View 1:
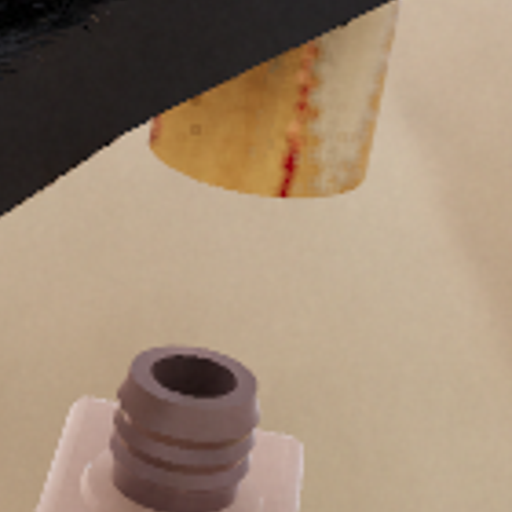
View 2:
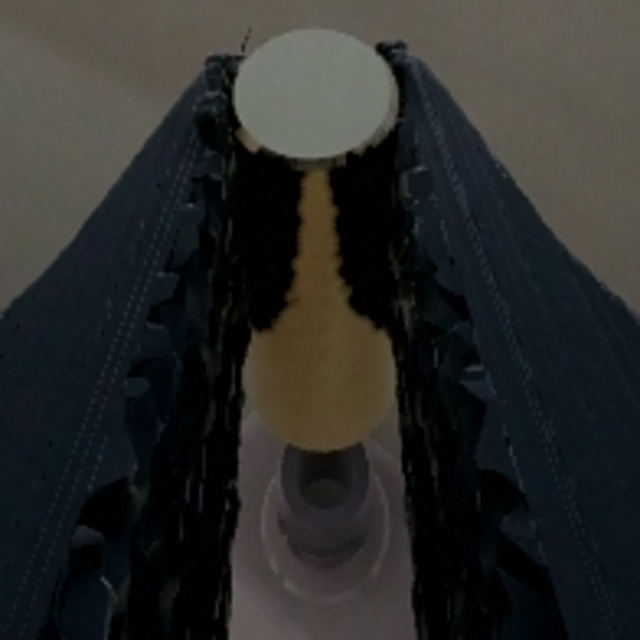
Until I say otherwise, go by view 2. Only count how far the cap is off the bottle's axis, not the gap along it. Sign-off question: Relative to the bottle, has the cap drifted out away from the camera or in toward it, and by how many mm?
Out away from the camera, 2.0 mm

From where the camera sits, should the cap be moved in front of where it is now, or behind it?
in front

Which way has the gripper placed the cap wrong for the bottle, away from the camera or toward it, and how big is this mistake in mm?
Away from the camera, 2.0 mm.
